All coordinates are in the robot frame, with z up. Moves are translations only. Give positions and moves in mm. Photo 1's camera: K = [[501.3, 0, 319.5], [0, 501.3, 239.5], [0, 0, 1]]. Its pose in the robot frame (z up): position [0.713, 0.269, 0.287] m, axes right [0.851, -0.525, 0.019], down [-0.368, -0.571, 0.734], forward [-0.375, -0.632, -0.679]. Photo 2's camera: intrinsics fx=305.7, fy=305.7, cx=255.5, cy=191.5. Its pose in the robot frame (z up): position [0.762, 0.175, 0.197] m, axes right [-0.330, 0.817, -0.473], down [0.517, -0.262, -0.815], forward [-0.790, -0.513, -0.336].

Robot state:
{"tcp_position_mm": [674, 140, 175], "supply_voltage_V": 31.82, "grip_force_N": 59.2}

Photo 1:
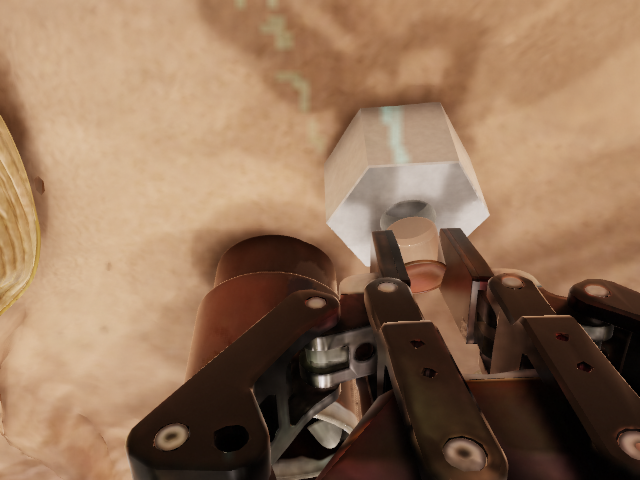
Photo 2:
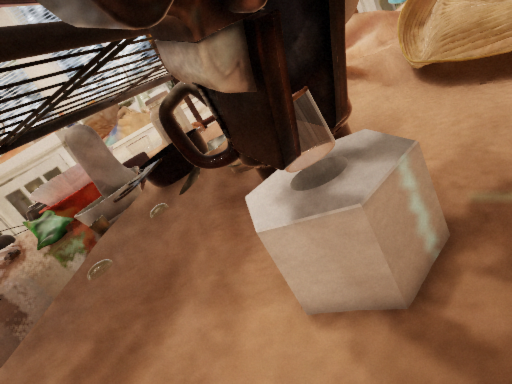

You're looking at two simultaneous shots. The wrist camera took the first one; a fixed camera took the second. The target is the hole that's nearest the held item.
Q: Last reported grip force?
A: 59.2 N

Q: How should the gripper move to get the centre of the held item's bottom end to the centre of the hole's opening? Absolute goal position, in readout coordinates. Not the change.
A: [674, 140, 169]

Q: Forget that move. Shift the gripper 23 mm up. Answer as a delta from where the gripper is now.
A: [0, 0, 23]
